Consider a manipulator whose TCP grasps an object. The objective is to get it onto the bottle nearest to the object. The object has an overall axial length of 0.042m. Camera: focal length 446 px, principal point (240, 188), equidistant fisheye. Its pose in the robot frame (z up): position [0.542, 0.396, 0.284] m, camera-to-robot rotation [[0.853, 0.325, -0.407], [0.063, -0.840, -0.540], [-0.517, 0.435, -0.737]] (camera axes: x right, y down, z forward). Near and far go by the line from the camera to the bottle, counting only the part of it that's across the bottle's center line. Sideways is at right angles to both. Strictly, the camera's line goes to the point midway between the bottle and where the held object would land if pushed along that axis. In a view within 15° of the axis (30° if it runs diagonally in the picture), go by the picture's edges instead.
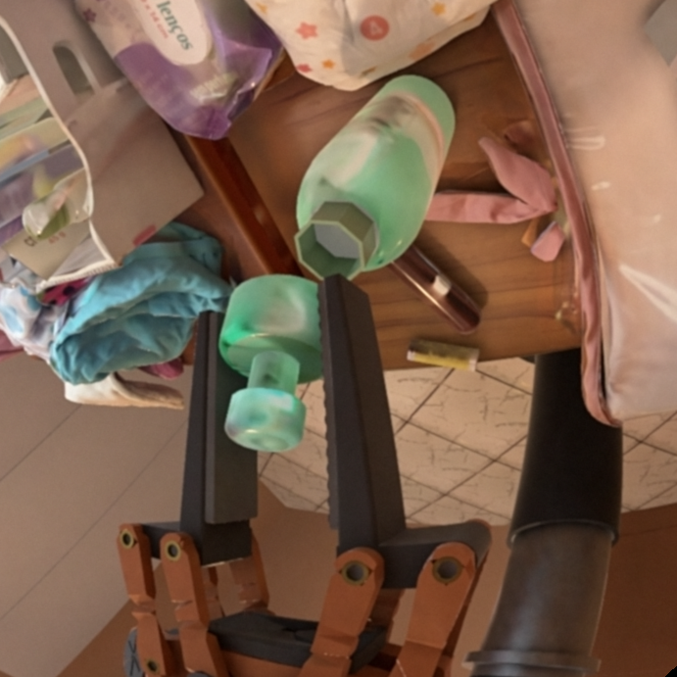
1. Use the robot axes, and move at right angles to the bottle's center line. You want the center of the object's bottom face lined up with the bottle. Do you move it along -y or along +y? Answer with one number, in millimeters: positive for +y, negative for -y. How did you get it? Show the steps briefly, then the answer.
Move right ≈ 0.7 mm, along [0.96, -0.28, 0.00]
Move farther from the camera ≈ 2.1 mm, along [-0.28, -0.96, 0.00]
y: 0.7 × -0.28 + 2.1 × -0.96 = -2.2 mm
So: -2.2
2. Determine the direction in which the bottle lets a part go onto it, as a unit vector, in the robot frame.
[0.00, 0.00, -1.00]
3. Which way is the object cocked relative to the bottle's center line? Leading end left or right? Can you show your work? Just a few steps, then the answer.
Leading end at (285, 310)
30 mm back along its center line: (269, 400)
If it were straight, that would be at (232, 380)
The difference has a component of 41.8 px right
At about 3.82 px/mm, that's 41.8 / 3.82 = 10.9 mm
Its tail end leans asin(10.9 / 30) = 21° that way, so its leading end points left
So: left
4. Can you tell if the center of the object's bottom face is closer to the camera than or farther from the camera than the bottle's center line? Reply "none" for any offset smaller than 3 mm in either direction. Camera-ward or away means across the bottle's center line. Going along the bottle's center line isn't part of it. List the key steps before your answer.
Leading end at (285, 310), bottle at (328, 252)
Gap along the axis ≈ 35.3 mm
Pushed straight on, it lands at (329, 247)
Its miss has a component of 4.4 px closer to the camera
Scale that way ≈ 2.13 px/mm
Offset = 4.4 / 2.13 = 2.1 mm
So: none
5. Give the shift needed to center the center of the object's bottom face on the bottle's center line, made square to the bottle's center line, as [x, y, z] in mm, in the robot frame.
[0.1, -2.2, 0.0]
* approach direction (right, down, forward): [0.52, -0.43, 0.74]
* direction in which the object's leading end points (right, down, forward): [0.20, -0.62, 0.76]
